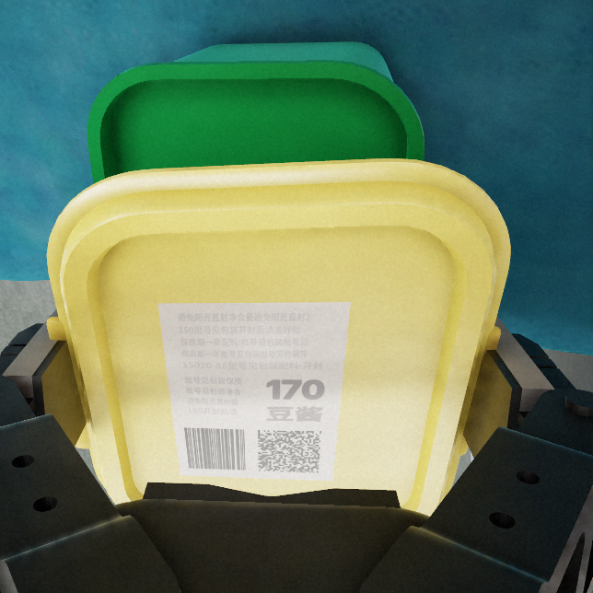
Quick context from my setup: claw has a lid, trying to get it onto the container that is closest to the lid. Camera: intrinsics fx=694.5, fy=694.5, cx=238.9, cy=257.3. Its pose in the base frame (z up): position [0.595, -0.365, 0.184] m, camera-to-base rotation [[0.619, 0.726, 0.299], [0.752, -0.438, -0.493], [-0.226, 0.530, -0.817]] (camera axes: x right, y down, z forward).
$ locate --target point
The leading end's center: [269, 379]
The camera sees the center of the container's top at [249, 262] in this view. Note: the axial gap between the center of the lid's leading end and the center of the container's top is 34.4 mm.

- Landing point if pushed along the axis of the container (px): [298, 279]

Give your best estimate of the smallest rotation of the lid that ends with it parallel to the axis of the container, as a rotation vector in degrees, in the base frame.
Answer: [5, -10, 0]

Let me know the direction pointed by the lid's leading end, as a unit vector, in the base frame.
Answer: [-0.18, -0.08, -0.98]

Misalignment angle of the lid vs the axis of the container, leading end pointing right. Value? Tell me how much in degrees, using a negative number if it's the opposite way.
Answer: -11

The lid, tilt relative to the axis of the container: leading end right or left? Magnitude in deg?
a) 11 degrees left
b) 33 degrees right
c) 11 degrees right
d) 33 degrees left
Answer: a

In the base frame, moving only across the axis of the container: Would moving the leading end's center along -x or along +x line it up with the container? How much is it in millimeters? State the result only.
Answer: 9.7 mm -x
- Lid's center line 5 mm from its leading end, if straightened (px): [264, 398]

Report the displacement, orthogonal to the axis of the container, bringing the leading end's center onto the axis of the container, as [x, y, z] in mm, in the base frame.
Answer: [-9.7, -7.1, 0.0]

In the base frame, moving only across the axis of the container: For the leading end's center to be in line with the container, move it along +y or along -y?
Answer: -y
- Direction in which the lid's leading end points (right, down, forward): [0.05, -0.61, 0.79]

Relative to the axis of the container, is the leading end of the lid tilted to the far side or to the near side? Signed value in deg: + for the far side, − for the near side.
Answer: -2

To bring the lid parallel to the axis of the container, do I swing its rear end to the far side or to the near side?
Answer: Near side
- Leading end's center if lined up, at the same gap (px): [210, 358]
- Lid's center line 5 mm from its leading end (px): [269, 400]
